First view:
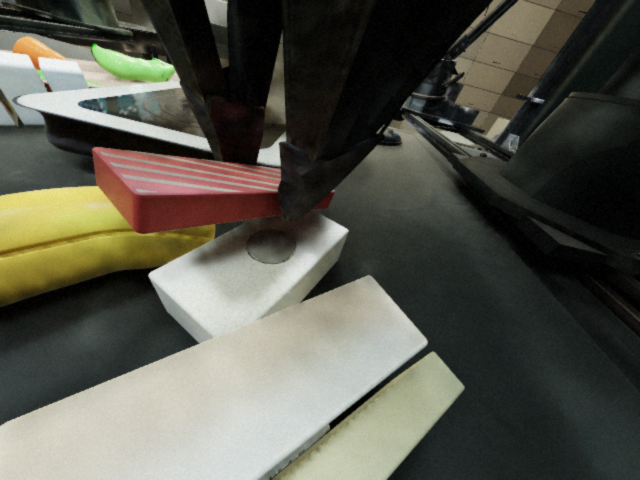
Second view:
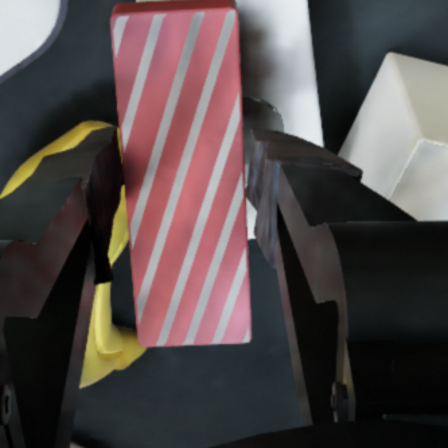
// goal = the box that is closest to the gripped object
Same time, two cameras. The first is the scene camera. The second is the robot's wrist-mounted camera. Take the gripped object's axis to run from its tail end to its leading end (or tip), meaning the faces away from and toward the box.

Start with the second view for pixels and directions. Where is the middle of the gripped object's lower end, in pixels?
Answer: [185, 170]
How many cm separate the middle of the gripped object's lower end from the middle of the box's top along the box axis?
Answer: 1.25 cm
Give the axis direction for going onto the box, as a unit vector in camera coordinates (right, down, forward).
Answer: [0.00, -0.56, 0.83]
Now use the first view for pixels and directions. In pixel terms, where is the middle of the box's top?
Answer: [272, 244]
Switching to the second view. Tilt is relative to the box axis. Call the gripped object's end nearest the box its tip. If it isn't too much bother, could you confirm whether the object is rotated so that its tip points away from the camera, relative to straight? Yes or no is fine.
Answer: Yes
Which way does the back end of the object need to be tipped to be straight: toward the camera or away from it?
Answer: The back end needs to be tipped away from the camera.
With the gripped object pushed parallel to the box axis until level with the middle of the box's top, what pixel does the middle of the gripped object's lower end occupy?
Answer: [185, 134]
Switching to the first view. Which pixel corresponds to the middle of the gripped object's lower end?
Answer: [250, 200]
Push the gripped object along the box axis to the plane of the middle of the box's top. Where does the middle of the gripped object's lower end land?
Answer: [251, 226]
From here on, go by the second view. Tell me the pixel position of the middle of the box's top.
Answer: [243, 132]
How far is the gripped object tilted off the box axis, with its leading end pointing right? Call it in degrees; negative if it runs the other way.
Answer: 0
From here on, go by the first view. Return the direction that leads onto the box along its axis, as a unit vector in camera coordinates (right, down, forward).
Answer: [-0.20, 0.74, 0.64]
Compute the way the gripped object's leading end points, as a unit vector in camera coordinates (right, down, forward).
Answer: [-0.36, 0.83, 0.44]
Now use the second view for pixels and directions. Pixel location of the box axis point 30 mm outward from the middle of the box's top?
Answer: [252, 225]
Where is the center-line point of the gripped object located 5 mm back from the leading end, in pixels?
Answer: [185, 180]
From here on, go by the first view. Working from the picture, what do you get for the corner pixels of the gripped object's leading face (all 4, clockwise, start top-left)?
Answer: [94, 183], [293, 187], [328, 208], [137, 236]
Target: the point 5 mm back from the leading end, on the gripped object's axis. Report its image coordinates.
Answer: [253, 187]
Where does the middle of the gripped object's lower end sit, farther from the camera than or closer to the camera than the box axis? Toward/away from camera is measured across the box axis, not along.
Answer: Farther
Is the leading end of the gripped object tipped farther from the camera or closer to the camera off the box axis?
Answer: Closer
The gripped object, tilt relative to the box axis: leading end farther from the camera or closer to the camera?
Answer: Closer
